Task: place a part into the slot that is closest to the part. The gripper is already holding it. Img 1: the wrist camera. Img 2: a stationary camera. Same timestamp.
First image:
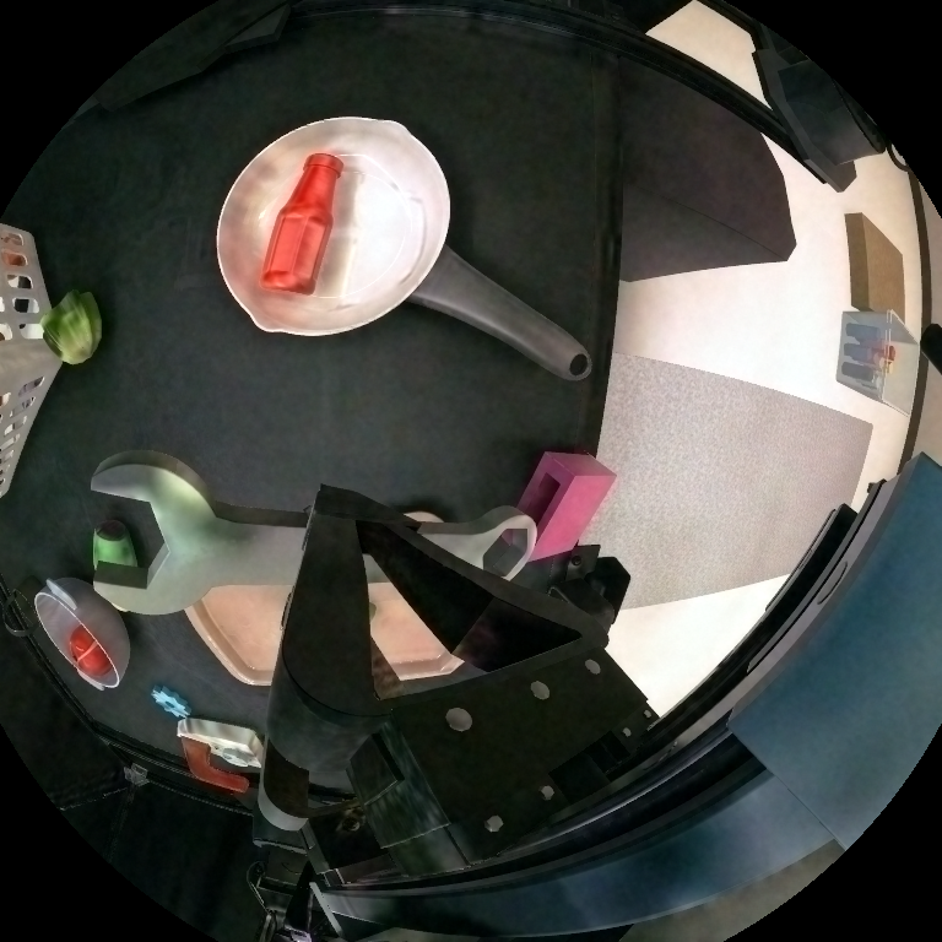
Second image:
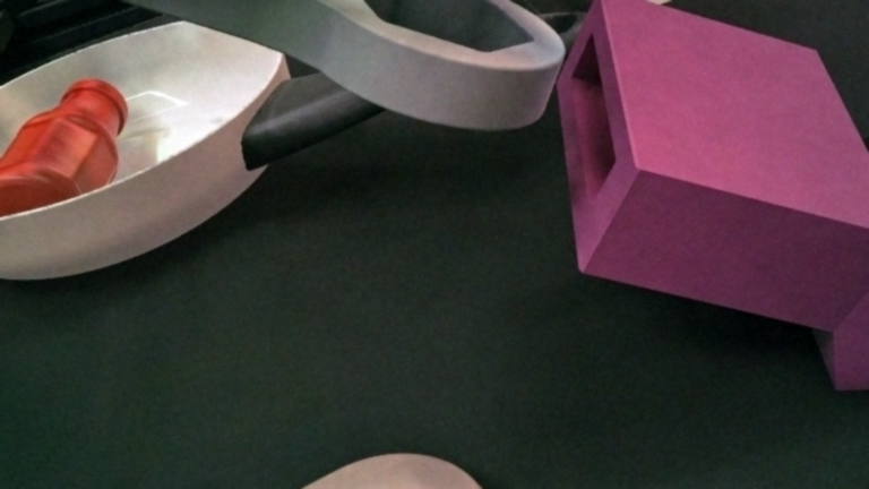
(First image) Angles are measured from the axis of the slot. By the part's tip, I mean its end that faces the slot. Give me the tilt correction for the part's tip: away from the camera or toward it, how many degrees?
Toward the camera, 4.2°
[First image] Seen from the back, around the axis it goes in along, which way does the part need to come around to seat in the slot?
Clockwise
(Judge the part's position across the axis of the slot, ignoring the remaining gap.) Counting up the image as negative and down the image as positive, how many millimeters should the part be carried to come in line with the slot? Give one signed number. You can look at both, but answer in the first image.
-17 mm
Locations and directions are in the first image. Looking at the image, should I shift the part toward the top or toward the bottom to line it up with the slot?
Shift it toward the top of the image.
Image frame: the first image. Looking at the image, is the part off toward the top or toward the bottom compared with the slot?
It's off toward the bottom of the image.
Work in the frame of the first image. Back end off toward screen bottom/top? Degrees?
Toward screen top, 6.4°
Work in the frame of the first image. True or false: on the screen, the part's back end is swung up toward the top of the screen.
True
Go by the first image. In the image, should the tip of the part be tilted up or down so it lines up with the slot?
up
